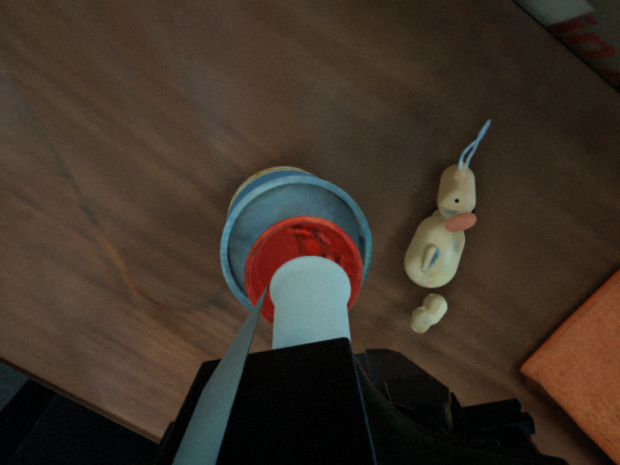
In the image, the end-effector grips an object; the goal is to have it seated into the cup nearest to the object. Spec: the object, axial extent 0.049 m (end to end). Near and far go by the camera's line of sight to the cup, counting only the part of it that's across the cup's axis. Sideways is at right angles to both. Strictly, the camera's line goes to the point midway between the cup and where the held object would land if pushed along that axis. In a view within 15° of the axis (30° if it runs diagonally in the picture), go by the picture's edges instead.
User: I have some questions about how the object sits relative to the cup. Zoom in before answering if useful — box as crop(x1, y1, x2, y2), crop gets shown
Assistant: crop(190, 170, 370, 350)
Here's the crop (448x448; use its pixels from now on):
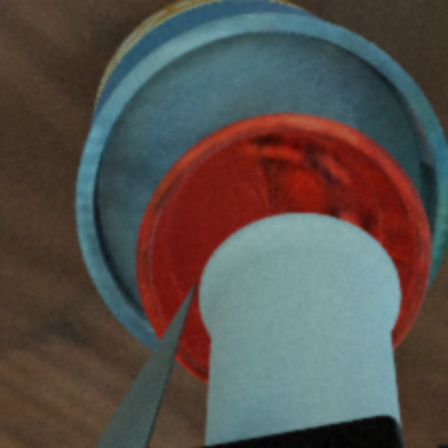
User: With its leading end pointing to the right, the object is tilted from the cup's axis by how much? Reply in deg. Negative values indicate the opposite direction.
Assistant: 14
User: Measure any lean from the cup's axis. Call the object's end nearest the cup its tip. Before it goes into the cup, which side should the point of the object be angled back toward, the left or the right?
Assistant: It should be angled back toward the left.
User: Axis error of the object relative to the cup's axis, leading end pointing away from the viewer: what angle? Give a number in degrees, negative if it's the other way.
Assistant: -17
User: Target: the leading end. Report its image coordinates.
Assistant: (299, 293)
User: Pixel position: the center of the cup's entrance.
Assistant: (286, 262)
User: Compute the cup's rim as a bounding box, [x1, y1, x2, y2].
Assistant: [152, 130, 419, 390]
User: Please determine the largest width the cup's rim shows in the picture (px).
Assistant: 271 px
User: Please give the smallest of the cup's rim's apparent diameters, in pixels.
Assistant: 257 px
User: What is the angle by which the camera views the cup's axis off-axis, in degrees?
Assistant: 17 deg
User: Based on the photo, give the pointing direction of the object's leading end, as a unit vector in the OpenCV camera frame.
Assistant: [-0.02, -0.53, 0.85]
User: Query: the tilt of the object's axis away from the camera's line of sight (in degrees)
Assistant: 38 deg
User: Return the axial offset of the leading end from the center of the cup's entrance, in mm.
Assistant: 16 mm
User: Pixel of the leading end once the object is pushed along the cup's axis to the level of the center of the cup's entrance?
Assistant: (286, 263)
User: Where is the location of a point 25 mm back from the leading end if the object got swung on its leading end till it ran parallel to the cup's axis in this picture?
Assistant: (325, 351)
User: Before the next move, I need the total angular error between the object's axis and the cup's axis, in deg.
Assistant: 22 deg
